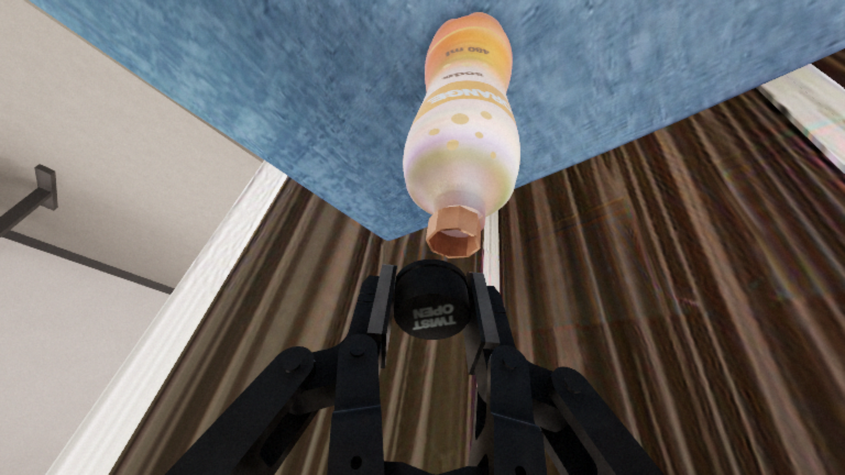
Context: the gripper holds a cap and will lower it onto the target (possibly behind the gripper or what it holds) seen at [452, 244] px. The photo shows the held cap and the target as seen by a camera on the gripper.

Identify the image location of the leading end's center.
(430, 286)
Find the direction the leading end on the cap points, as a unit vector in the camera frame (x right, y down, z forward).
[0.02, -0.60, 0.80]
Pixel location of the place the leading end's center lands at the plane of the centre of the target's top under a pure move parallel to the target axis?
(437, 240)
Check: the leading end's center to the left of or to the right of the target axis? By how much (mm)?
Left, 8 mm
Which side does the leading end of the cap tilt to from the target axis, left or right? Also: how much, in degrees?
Left, 7°
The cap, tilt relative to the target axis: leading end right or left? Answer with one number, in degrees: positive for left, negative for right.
7
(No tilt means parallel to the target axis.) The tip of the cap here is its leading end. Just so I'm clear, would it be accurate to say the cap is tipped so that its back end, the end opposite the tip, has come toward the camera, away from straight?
Yes
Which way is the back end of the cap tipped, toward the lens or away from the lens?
Toward the lens
